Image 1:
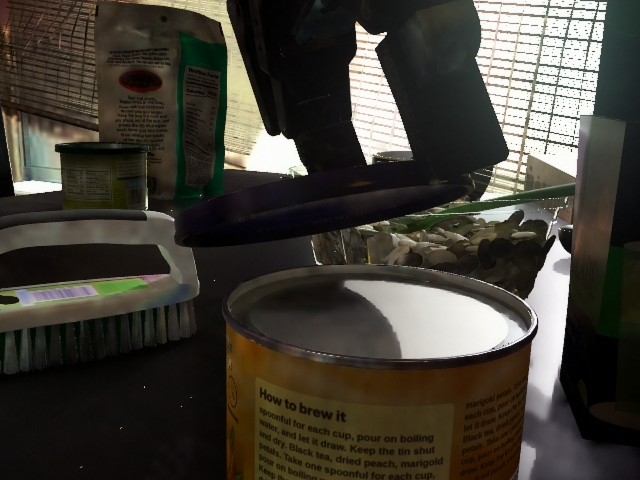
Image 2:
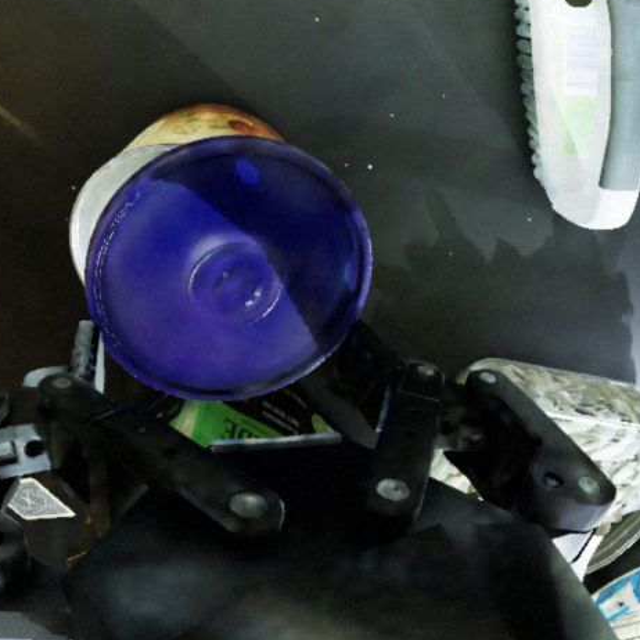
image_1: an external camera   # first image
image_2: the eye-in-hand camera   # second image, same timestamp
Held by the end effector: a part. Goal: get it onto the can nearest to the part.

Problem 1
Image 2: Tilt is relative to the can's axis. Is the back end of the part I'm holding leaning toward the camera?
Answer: Yes.

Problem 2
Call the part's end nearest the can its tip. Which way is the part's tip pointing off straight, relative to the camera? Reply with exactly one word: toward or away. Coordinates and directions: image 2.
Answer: away

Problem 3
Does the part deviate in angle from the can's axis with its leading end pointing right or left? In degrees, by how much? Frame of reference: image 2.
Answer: Left, 17°

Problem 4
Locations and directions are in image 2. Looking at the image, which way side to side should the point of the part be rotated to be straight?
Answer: Right

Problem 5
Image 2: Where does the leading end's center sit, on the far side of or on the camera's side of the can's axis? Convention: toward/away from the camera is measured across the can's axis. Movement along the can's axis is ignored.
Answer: Camera's side
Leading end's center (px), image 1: (325, 219)
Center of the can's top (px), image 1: (377, 300)
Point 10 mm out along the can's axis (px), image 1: (379, 266)
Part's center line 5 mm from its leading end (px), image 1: (322, 203)
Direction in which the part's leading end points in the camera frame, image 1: [0.18, 0.98, -0.08]
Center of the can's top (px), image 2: (179, 261)
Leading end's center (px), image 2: (231, 279)
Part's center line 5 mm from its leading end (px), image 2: (234, 286)
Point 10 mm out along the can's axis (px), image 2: (172, 276)
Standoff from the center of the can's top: 19.4 mm
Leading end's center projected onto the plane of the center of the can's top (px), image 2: (240, 248)
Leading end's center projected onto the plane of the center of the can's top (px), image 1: (323, 282)
